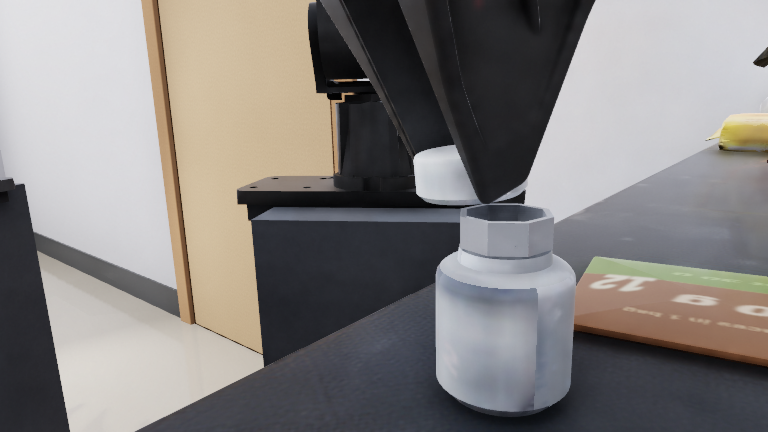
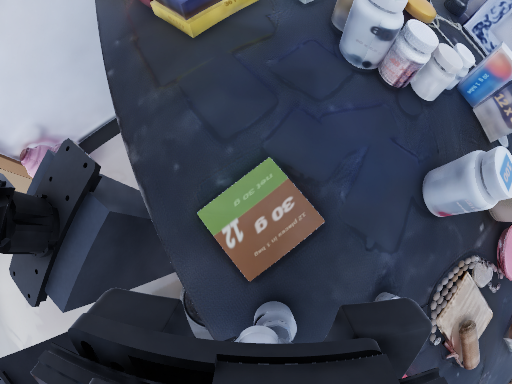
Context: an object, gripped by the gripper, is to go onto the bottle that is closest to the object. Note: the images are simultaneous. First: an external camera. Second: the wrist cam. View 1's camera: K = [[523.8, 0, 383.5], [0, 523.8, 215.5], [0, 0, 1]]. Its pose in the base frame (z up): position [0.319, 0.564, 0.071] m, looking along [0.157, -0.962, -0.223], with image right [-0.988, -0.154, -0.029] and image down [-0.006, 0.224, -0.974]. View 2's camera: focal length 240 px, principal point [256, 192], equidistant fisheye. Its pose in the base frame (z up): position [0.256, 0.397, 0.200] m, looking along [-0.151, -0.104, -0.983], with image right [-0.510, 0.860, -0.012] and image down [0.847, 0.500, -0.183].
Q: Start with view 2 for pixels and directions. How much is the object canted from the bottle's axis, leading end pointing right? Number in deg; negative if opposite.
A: 2
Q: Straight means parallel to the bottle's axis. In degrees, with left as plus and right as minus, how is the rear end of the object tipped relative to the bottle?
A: +2°
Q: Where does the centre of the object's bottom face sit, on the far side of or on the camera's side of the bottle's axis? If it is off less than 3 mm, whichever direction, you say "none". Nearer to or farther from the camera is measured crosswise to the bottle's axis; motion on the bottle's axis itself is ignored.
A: none
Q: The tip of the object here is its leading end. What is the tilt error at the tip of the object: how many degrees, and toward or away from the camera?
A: 4° toward the camera
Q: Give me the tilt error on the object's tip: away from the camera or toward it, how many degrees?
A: Toward the camera, 4°
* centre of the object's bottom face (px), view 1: [471, 193]
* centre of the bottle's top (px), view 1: [505, 212]
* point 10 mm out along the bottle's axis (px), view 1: [506, 169]
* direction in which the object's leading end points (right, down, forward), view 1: [0.11, 0.97, 0.23]
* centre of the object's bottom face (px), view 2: [258, 342]
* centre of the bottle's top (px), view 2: [276, 337]
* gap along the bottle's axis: 2.6 mm
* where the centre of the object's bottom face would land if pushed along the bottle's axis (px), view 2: [258, 340]
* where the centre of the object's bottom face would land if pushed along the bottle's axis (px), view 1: [471, 204]
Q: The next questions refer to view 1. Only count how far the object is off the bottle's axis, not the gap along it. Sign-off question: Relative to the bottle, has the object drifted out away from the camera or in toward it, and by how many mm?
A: Out away from the camera, 8.9 mm
